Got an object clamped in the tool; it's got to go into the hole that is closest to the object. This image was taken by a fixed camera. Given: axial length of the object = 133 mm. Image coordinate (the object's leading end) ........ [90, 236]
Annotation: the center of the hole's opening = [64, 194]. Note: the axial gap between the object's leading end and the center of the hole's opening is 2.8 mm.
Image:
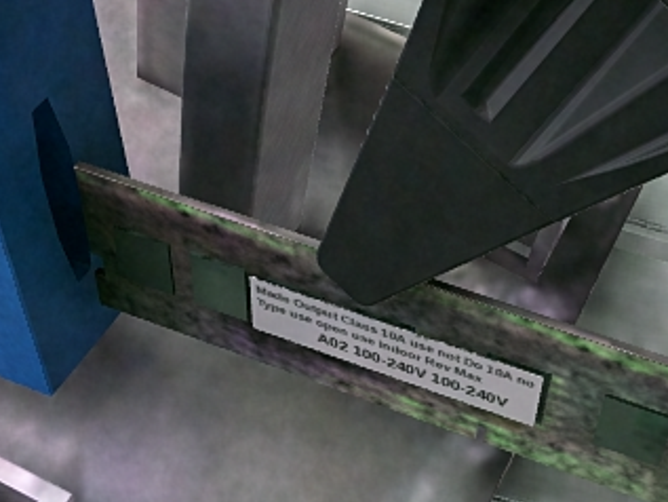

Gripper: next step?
Swing the object's tail end 4° closer to the camera, pivoting on its leading end. Shift the object 5.1 mm up in the image and 6.7 mm closer to the camera. Then guide it straight in.
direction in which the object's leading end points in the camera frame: [-0.92, -0.32, 0.24]
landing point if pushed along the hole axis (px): [76, 231]
